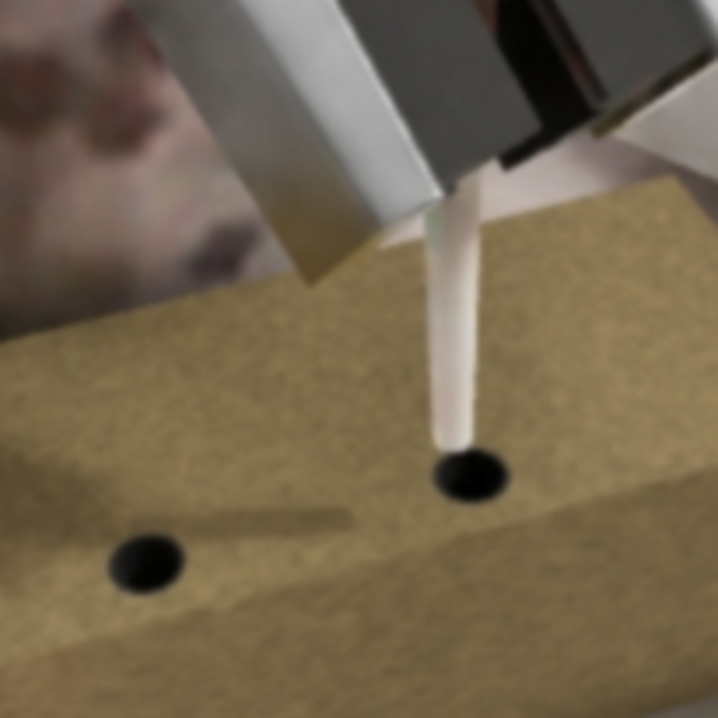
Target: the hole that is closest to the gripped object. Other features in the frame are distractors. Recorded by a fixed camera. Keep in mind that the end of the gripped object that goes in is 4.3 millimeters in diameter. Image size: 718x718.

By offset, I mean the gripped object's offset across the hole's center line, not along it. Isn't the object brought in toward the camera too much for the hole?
Yes
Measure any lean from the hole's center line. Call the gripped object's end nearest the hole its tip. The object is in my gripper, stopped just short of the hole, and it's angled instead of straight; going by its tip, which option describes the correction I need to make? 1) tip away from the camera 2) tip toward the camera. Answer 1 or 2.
2
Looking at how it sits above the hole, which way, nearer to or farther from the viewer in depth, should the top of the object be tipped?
Away from the viewer
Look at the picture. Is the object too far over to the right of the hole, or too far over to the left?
left
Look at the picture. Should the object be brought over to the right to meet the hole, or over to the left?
right
